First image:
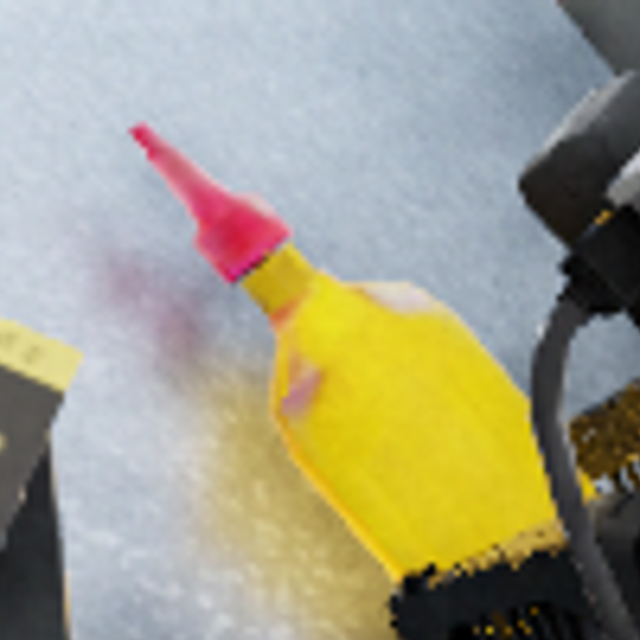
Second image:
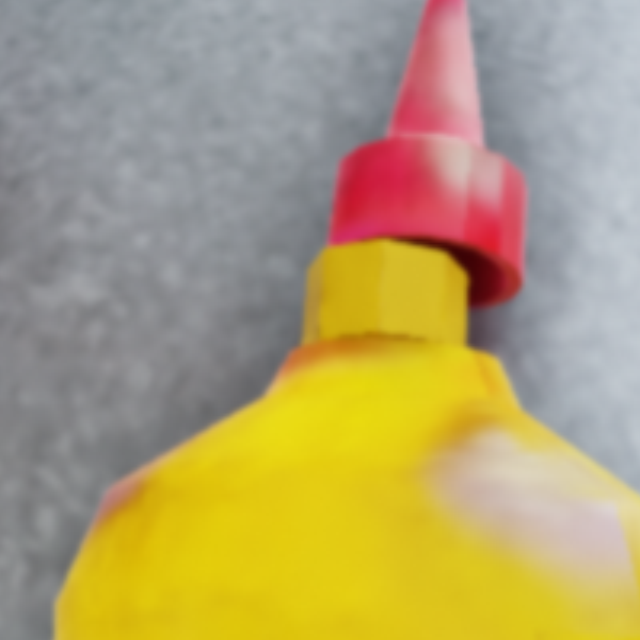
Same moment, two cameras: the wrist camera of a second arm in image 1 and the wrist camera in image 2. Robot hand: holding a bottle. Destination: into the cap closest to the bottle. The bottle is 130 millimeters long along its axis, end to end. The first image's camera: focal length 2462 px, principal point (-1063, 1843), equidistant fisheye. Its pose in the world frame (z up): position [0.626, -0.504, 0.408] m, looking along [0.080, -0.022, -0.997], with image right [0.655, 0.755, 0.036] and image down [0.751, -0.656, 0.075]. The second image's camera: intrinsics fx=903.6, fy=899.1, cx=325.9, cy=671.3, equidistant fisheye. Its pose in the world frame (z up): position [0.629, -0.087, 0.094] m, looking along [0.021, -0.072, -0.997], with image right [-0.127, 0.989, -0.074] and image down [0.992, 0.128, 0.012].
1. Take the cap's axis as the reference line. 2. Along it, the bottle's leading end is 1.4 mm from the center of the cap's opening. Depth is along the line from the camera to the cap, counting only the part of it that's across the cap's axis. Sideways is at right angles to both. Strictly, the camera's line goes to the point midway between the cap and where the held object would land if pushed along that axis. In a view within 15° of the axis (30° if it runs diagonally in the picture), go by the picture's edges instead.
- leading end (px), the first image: (264, 262)
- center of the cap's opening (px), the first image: (261, 258)
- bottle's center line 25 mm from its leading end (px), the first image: (344, 353)
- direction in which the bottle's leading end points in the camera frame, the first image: [-0.70, -0.71, -0.12]
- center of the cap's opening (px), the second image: (423, 274)
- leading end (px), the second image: (387, 271)
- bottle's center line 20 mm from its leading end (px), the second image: (375, 470)
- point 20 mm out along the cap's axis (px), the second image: (401, 464)
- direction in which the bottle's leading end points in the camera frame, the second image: [0.07, -1.00, -0.05]
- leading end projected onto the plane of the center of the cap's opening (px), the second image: (389, 258)
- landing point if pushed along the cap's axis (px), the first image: (259, 257)

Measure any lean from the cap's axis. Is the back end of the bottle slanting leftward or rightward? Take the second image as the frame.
It slants rightward.

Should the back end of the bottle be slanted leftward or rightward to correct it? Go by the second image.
It should be slanted leftward.

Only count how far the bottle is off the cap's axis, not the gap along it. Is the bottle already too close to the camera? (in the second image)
Yes

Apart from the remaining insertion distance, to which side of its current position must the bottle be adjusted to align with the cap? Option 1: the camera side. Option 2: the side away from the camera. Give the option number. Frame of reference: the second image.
2

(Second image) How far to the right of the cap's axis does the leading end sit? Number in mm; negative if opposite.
-4

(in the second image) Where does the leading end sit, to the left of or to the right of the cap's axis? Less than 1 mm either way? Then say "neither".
left
